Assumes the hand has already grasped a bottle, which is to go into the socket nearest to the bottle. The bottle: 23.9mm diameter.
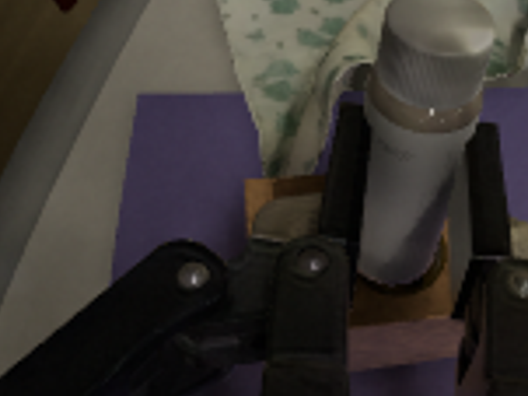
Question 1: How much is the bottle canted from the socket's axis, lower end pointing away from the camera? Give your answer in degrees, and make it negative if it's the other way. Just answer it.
-9
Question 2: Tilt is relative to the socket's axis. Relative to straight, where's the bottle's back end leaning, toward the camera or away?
It's leaning away from the camera.
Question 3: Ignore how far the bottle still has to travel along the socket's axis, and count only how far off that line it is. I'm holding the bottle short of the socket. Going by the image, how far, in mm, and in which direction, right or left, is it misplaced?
2 mm, left
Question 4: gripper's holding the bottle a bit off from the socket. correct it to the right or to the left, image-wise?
to the right
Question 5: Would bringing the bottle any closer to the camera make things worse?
Yes
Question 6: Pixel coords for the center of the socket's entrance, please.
[396, 249]
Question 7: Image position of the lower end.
[389, 248]
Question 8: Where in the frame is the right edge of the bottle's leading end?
[432, 259]
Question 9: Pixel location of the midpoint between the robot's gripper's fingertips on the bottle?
[413, 145]
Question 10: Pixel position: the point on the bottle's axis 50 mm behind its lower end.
[418, 121]
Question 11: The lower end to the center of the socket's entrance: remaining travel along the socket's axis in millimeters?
Can't tell exactly at this size: roughly 2 to 24 mm. A closer look would help.
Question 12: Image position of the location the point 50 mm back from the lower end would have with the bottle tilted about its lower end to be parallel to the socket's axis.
[413, 150]
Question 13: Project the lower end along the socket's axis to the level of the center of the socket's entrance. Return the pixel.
[382, 274]
